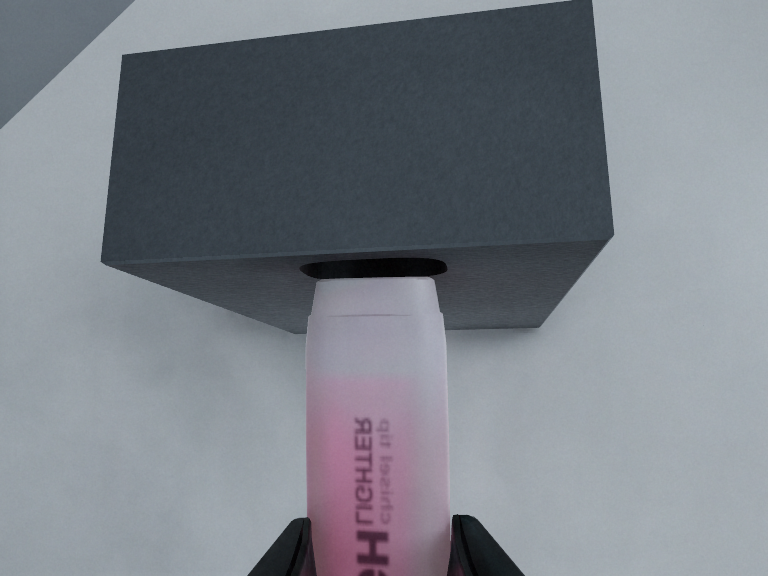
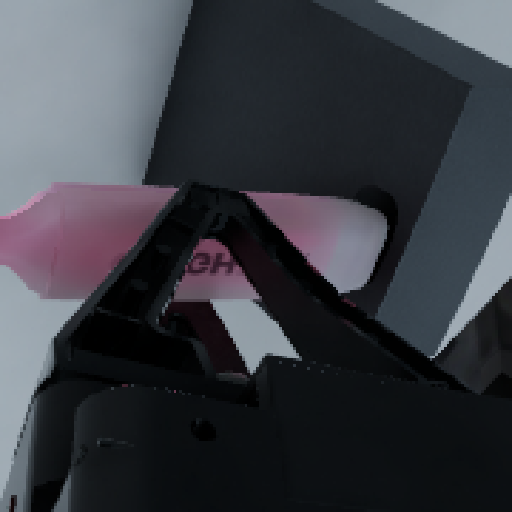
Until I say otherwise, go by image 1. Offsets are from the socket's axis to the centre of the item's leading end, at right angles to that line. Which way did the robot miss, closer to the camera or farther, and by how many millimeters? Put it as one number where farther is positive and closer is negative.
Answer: -3.6 mm
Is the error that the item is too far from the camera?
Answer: No
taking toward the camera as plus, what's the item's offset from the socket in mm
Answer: +3.6 mm
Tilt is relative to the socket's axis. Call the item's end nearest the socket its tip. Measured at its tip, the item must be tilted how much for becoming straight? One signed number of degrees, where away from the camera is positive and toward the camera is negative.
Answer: +11°
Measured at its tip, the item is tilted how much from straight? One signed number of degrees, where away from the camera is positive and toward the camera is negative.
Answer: -11°
